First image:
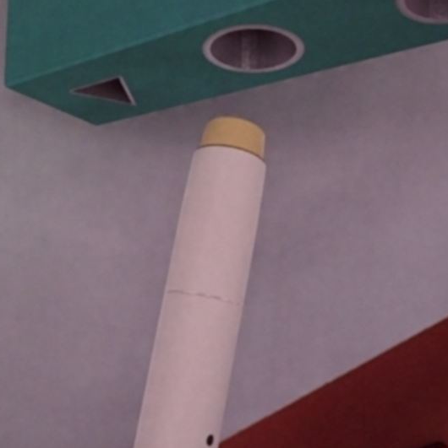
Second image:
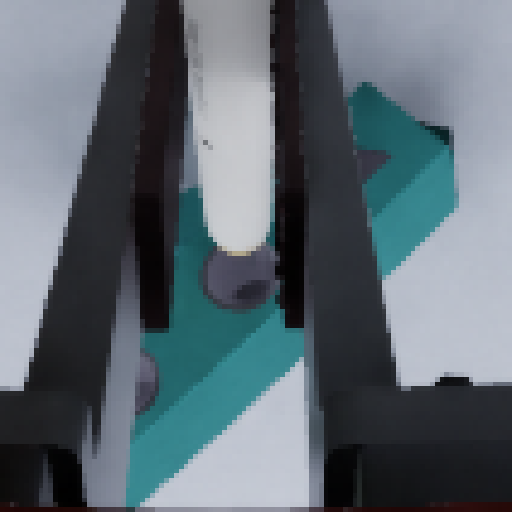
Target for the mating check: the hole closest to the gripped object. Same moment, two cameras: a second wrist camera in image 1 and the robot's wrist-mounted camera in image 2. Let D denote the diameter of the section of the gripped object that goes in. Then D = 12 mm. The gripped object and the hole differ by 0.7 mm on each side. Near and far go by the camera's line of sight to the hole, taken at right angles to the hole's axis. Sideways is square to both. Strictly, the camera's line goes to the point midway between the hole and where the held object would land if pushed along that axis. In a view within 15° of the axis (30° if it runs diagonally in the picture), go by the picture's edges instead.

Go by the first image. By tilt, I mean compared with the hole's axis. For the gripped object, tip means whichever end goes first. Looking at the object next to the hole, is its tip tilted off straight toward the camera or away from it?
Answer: Its tip is tilted off away from the camera.
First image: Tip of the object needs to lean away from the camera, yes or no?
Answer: No
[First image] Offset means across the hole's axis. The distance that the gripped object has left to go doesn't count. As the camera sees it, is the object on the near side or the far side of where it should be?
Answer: the far side
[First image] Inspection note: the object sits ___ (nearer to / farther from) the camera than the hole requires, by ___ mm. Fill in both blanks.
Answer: Farther from, 3.1 mm
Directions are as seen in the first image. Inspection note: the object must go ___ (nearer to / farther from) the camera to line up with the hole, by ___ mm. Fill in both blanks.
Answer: Nearer to, 3.1 mm
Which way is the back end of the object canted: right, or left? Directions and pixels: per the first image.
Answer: It's canted left.
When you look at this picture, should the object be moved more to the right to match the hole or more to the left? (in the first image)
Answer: right
